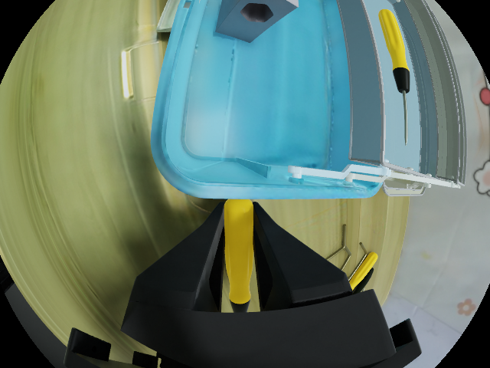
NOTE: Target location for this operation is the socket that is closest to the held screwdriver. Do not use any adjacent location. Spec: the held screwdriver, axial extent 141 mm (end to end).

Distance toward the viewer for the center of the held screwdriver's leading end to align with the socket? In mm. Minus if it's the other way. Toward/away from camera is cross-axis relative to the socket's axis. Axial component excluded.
-0.7

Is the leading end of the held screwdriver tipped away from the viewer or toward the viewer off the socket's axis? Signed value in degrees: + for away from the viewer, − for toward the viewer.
-1

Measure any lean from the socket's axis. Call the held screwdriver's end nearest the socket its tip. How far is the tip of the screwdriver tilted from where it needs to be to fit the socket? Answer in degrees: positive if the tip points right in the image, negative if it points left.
-4°

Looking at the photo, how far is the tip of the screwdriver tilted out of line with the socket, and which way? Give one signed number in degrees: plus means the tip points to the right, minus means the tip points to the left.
-4°
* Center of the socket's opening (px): [256, 13]
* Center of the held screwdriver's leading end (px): [238, 197]
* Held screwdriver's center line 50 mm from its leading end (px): [239, 268]
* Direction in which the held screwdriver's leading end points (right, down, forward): [0.00, -0.99, -0.16]
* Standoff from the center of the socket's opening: 129.4 mm
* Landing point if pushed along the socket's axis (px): [254, 12]
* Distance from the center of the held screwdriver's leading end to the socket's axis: 2.2 mm
